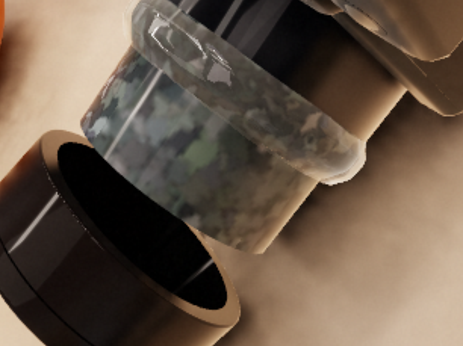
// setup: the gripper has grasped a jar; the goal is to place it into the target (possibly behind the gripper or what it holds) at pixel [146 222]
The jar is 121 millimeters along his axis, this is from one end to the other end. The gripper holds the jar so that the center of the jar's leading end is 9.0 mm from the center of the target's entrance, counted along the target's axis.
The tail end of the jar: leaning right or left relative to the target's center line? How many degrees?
left, 9°
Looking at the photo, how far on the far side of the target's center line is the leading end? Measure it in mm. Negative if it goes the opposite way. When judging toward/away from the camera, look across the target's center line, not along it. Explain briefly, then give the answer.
Leading end at (174, 182), target at (146, 222)
Gap along the axis ≈ 9.0 mm
Pushed straight in, it lands at (142, 215)
Its miss has a component of 2.1 px to the far side
Scale that way ≈ 1.53 px/mm
Offset = 2.1 / 1.53 = 1.4 mm
=> 1.4
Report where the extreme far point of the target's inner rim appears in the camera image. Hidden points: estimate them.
(165, 201)
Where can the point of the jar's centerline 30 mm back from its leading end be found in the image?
(273, 46)
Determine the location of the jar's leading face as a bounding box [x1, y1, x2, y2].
[80, 116, 264, 253]
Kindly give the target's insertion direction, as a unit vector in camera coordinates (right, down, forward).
[-0.68, 0.69, 0.26]
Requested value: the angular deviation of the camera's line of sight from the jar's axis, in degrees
78°
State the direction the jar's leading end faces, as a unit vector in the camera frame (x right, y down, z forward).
[-0.57, 0.78, 0.25]
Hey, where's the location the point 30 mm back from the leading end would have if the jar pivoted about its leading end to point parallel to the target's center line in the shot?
(292, 62)
